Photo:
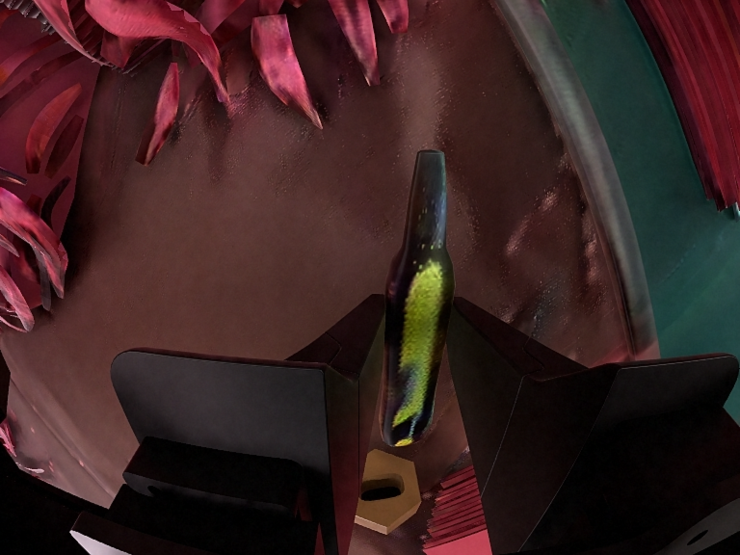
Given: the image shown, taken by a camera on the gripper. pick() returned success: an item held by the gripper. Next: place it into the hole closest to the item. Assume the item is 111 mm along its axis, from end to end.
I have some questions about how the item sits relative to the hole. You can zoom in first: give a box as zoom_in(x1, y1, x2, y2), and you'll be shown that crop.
zoom_in(280, 275, 560, 555)
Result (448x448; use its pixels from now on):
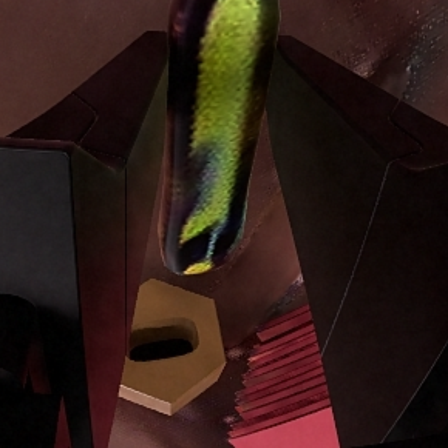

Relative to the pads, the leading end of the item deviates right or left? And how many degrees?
0°

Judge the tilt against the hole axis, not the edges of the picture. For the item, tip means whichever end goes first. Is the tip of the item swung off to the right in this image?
No.

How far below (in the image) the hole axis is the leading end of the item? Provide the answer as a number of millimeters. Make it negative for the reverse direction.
-14

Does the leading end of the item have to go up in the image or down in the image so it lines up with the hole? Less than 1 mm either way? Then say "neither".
down

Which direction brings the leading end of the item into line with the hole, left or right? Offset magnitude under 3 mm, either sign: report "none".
left

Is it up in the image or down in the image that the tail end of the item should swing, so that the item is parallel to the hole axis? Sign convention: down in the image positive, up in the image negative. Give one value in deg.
14

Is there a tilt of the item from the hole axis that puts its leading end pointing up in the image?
no
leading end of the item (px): (195, 266)
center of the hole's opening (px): (160, 339)
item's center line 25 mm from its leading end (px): (204, 205)
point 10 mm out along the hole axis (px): (159, 331)
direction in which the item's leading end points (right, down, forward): [-0.01, 0.84, 0.54]
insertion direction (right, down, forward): [0.04, 0.69, 0.72]

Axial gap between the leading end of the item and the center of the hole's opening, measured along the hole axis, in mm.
Hard to tell from nearly end-on: roughly 12 to 30 mm. A look from the side would help.
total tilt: 14°
